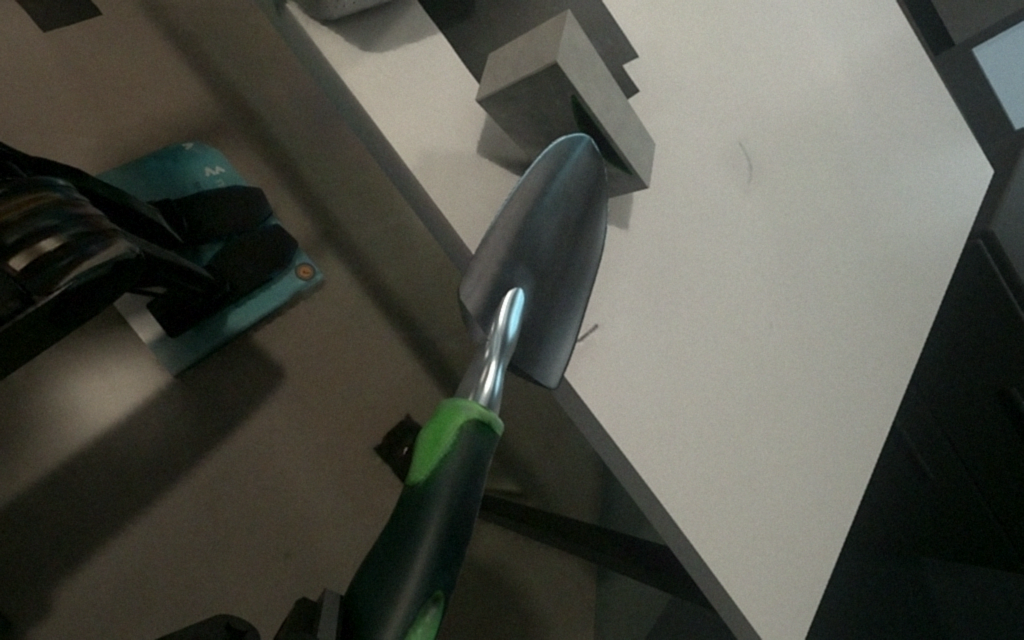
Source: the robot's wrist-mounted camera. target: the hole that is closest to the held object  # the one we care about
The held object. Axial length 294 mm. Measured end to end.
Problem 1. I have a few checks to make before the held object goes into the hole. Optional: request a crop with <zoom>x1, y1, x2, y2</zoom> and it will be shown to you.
<zoom>170, 0, 790, 620</zoom>
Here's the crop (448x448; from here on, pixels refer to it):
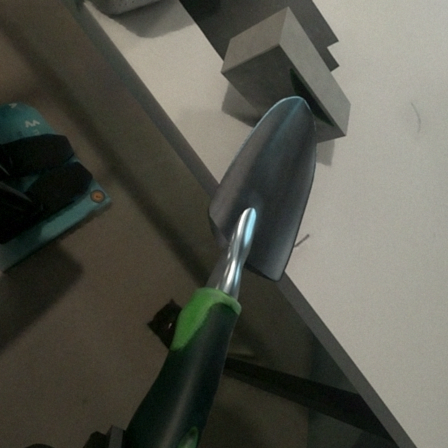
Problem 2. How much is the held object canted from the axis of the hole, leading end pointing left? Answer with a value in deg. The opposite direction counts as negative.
-11
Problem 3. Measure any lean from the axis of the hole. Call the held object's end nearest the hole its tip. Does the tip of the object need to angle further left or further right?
Further left
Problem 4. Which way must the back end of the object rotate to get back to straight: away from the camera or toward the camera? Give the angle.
Away from the camera, 7°
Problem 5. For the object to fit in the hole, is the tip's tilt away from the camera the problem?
Yes
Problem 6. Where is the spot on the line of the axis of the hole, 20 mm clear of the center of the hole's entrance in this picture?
(304, 123)
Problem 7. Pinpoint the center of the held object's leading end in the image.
(308, 106)
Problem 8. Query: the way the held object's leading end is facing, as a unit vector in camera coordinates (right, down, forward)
[0.40, -0.81, 0.43]
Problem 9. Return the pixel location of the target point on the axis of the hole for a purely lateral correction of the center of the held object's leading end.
(308, 104)
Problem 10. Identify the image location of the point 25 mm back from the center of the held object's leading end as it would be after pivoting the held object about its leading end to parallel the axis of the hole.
(303, 133)
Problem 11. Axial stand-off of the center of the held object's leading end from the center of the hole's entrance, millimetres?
2.4 mm
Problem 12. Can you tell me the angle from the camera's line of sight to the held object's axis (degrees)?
43
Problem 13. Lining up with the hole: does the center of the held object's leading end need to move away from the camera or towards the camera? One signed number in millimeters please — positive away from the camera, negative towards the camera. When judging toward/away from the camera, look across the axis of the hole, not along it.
-1.9
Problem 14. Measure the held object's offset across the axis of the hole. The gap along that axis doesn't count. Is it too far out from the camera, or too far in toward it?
Too far out from the camera, 1.9 mm.
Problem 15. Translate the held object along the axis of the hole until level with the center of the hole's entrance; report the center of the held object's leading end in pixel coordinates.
(308, 103)
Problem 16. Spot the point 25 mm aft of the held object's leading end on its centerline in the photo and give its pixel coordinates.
(297, 129)
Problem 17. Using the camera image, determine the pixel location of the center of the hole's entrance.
(309, 101)
